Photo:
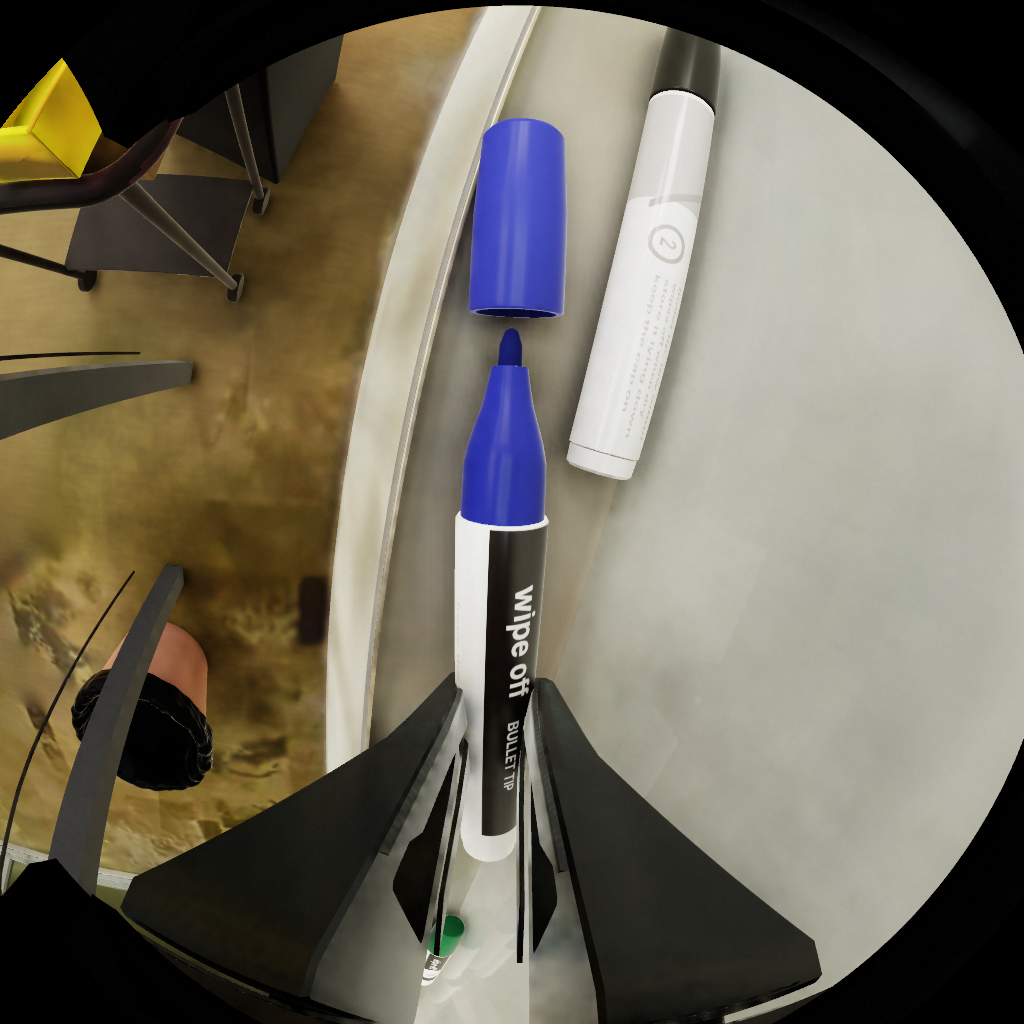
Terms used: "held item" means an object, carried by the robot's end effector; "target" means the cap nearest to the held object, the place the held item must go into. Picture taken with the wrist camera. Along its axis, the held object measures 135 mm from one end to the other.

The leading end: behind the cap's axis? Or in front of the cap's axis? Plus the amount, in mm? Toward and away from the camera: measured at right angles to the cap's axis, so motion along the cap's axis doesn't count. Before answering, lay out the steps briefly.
Leading end at (511, 326), cap at (516, 313)
Gap along the axis ≈ 3.1 mm
Pushed straight in, it lands at (512, 310)
Its miss has a component of 2.7 px toward the viewer
Scale that way ≈ 0.53 px/mm
Offset = 2.7 / 0.53 = 5.1 mm
=> in front, 5.1 mm
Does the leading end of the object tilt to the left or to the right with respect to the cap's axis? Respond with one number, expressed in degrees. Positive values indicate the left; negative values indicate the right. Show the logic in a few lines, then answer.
Leading end at (511, 326)
50 mm back along its center line: (498, 591)
If it were straight, that would be at (501, 578)
The difference has a component of 2.1 px to the left
At about 4.95 px/mm, that's 2.1 / 4.95 = 0.4 mm
Its back end leans asin(0.4 / 50) = 0° that way
=> 0
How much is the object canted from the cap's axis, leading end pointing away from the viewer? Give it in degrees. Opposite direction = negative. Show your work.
If it were straight, the object would be seen about 86° from end-on
It's seen about 79° from end-on
Its back end leans 86 - 79 = 7° toward the viewer, so its leading end points away from the viewer
=> +7
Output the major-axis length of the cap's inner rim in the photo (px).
80 px
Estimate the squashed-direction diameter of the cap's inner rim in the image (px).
8 px
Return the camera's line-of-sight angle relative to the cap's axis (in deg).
84 degrees
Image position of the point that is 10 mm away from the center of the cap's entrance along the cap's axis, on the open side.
(513, 364)
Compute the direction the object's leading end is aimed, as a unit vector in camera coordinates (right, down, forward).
[0.05, -0.97, -0.23]
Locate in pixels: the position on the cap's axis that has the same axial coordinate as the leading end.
(515, 328)
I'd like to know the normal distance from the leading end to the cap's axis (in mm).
5.1 mm
